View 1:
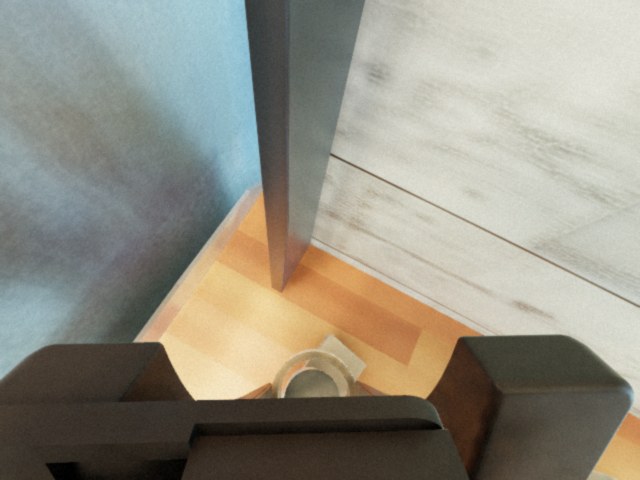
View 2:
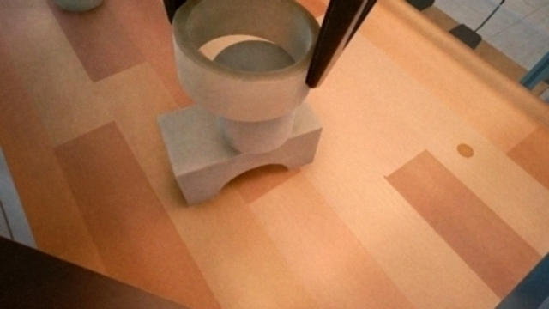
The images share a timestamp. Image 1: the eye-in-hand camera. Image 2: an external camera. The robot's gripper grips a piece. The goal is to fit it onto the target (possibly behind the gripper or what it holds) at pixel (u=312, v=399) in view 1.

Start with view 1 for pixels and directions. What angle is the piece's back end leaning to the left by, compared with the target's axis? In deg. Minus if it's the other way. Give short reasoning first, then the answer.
Leading end at (313, 391)
10 mm back along its center line: (313, 395)
If it were straight, that would be at (315, 393)
The difference has a component of 1.5 px to the left
At about 2.11 px/mm, that's 1.5 / 2.11 = 0.7 mm
Its back end leans asin(0.7 / 10) = 4° that way, so its leading end points to the right
Final answer: 4
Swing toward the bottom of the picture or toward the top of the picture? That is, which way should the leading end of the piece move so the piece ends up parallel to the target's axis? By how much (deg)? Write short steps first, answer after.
Leading end at (313, 391)
10 mm back along its center line: (313, 395)
If it were straight, that would be at (315, 393)
The difference has a component of 2.0 px toward the bottom of the picture
At about 2.35 px/mm, that's 2.0 / 2.35 = 0.9 mm
Its back end leans asin(0.9 / 10) = 5° that way, so its leading end points toward the top of the picture
Final answer: Down, 5 degrees
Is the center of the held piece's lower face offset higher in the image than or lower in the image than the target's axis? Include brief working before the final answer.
Leading end at (313, 391), target at (312, 399)
Gap along the axis ≈ 3.4 mm
Pushed straight on, it lands at (313, 390)
Its miss has a component of 9.7 px toward the top of the picture
Scale that way ≈ 2.18 px/mm
Offset = 9.7 / 2.18 = 4.4 mm
Final answer: Higher
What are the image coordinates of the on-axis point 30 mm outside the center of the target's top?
(317, 410)
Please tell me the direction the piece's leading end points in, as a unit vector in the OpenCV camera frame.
[-0.02, 0.26, 0.96]
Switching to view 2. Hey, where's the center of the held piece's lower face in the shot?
(246, 70)
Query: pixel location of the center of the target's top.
(255, 69)
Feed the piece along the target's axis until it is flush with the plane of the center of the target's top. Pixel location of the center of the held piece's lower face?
(246, 78)
